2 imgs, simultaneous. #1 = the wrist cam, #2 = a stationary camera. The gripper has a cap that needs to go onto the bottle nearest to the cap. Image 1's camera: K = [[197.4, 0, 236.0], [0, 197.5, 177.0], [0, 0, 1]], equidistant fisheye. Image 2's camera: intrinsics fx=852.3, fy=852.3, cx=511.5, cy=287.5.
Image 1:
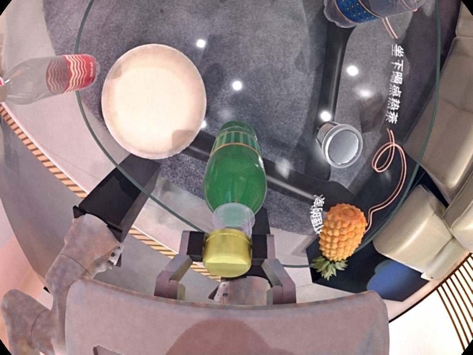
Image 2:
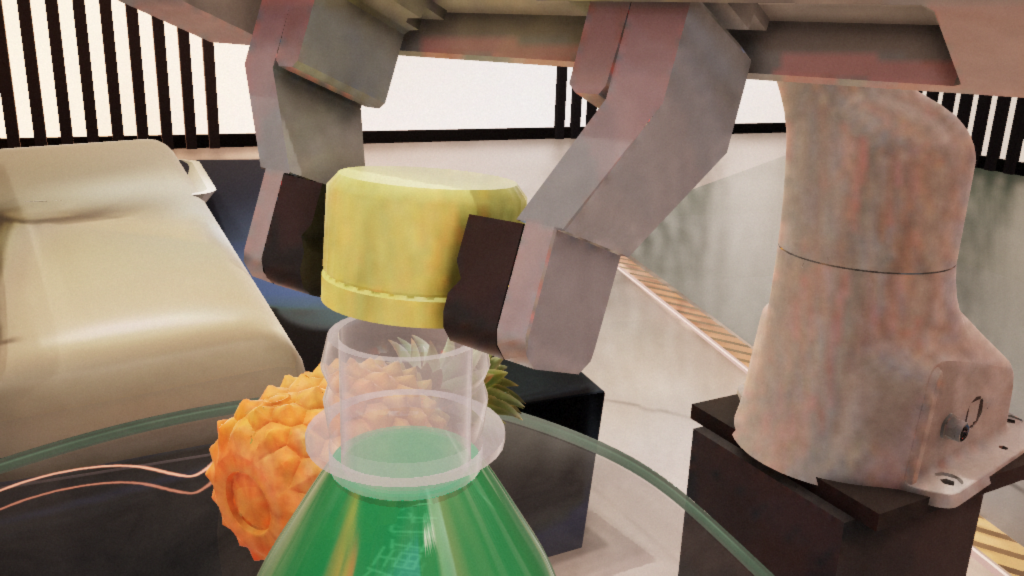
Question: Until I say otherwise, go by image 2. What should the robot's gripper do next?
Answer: Tilt the cap's rear end 3.0° to the left and 2.8° toward the viewer, pivoting on its leading end. Move the cap 2.4 mm to the left. Then push it straight on.
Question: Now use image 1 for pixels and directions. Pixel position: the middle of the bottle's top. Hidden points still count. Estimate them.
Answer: (232, 236)
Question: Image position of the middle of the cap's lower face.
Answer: (227, 243)
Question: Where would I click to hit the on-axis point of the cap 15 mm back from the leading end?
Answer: (226, 261)
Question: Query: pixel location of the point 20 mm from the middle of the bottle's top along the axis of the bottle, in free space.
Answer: (232, 259)
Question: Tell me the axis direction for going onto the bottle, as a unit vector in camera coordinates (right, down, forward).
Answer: [0.01, -0.50, 0.87]
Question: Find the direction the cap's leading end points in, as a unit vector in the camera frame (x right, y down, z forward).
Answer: [0.02, -0.56, 0.83]
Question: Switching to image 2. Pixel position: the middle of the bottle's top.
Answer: (406, 332)
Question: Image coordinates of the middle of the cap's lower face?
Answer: (421, 299)
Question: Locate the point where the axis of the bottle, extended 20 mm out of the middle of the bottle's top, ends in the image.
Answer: (406, 210)
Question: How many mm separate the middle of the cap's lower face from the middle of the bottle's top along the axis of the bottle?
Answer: 6.2 mm
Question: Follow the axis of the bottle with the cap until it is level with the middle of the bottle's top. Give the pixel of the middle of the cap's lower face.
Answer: (421, 336)
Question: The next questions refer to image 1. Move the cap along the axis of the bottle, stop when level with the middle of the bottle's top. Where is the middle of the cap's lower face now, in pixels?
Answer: (228, 236)
